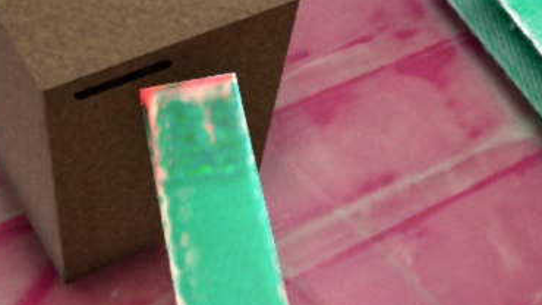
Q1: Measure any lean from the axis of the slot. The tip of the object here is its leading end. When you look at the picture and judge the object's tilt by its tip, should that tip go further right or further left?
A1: The tip should go further left.
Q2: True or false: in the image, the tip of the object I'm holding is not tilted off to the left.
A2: True
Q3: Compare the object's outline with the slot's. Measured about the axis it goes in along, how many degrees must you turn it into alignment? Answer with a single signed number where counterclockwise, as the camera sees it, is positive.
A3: -6 degrees
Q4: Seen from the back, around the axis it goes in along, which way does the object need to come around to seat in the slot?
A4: Clockwise
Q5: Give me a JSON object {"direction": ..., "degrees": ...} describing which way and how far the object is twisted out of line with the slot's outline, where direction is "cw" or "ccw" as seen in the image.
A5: {"direction": "ccw", "degrees": 6}
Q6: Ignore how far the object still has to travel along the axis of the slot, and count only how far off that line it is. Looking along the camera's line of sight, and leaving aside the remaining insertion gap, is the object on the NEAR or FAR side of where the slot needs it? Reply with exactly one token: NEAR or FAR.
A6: FAR
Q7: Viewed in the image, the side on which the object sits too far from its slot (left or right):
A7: Right
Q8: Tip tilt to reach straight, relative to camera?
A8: 8° toward the camera.
